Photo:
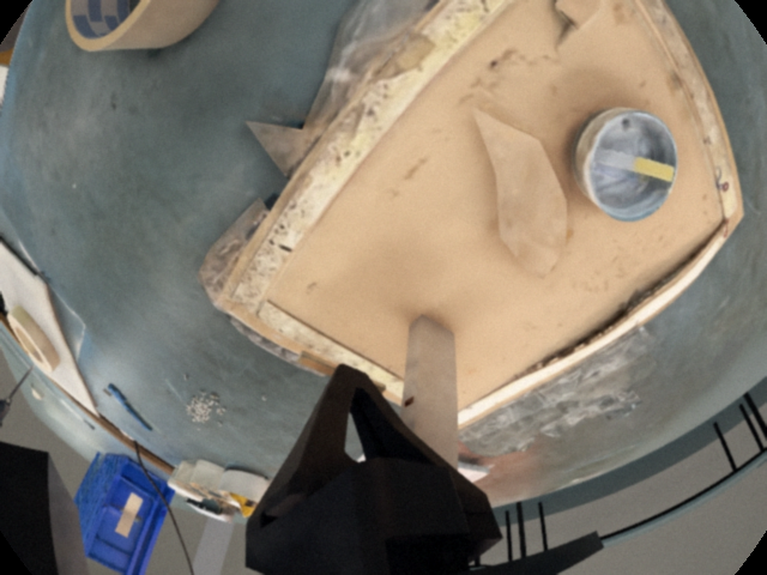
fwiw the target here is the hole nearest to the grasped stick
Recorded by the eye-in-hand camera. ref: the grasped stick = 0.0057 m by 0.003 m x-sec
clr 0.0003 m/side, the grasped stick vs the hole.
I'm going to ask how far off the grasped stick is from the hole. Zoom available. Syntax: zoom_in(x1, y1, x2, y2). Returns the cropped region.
zoom_in(340, 330, 460, 450)
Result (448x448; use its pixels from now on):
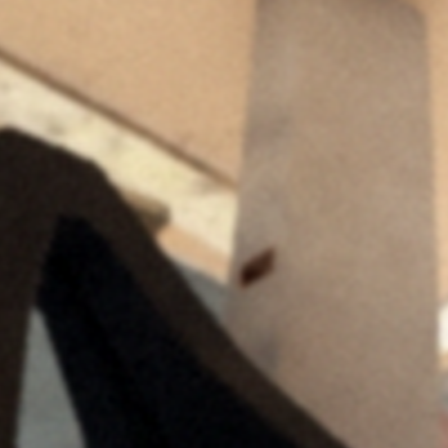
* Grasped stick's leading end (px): (159, 225)
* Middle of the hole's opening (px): (256, 268)
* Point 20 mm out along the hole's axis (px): (131, 210)
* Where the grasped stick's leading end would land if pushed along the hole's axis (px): (257, 271)
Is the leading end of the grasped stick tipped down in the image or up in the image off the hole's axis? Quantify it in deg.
Hard to tell from this view: somewhere between 8.0° up and 20.0° down. A closer look or another angle would help.
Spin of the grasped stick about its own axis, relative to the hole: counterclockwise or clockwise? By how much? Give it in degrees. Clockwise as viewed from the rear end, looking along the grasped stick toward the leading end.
Can't tell exactly from this view: probably between 20.0° clockwise and 28.0° counterclockwise. I'd look again from closer, or from another side.
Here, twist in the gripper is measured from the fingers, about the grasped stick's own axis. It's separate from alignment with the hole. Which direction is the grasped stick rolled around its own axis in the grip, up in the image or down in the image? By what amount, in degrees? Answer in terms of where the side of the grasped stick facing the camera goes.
Can't tell exactly from this view: probably between 37.0° up and 10.0° down. I'd look again from closer, or from another side.
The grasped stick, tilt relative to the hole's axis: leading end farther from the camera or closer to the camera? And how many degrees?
Unclear from this view: probably between 13.0° closer and 16.0° farther. I'd look again from closer, or from another side.
